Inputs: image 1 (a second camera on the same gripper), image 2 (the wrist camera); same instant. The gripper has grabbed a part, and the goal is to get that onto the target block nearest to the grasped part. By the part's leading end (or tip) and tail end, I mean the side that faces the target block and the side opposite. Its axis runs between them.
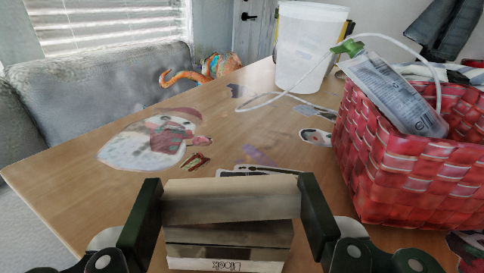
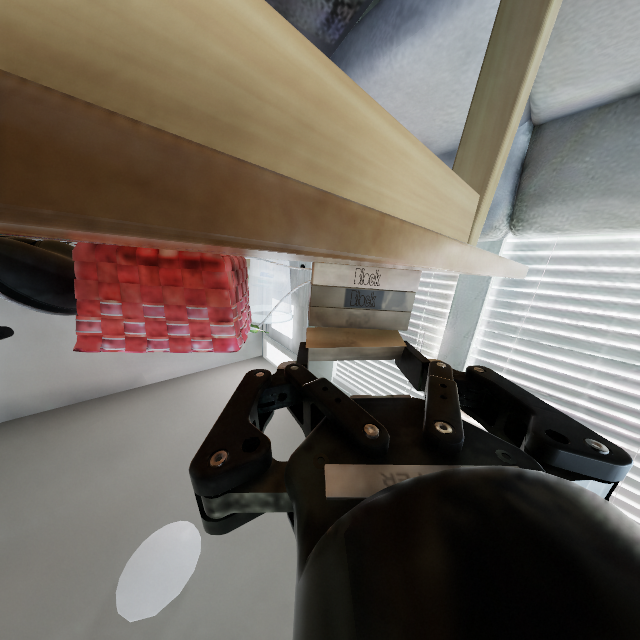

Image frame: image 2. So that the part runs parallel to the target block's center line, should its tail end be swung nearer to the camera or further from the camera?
Nearer
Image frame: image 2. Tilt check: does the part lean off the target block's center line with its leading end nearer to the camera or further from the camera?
Nearer
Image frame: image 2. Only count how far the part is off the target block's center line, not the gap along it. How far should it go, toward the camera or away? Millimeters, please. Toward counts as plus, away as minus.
-4.5 mm
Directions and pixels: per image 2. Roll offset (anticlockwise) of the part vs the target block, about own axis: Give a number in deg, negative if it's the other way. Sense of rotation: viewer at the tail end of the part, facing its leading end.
+3
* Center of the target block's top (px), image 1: (230, 212)
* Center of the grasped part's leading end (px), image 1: (232, 209)
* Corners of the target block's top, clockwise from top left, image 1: (172, 192), (288, 199), (295, 234), (161, 227)
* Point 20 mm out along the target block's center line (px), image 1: (231, 189)
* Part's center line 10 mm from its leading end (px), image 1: (231, 193)
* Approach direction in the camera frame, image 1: [-0.07, 0.82, 0.56]
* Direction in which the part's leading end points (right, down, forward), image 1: [0.03, 0.97, 0.25]
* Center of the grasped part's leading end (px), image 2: (354, 336)
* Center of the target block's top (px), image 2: (355, 323)
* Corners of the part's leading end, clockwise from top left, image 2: (306, 327), (395, 325), (407, 346), (305, 347)
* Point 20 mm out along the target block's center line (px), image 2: (352, 347)
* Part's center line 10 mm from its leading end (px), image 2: (352, 345)
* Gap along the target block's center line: 8.8 mm
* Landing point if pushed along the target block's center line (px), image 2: (355, 325)
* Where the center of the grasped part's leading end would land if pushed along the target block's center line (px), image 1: (231, 218)
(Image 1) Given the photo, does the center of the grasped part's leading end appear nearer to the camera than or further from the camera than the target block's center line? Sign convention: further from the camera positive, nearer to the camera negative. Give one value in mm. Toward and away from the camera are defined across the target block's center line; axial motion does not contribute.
-4.4
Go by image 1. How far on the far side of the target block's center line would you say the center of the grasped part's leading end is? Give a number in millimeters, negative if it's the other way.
-4.4
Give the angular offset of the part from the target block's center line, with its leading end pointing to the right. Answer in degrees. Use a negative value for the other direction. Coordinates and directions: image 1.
+6
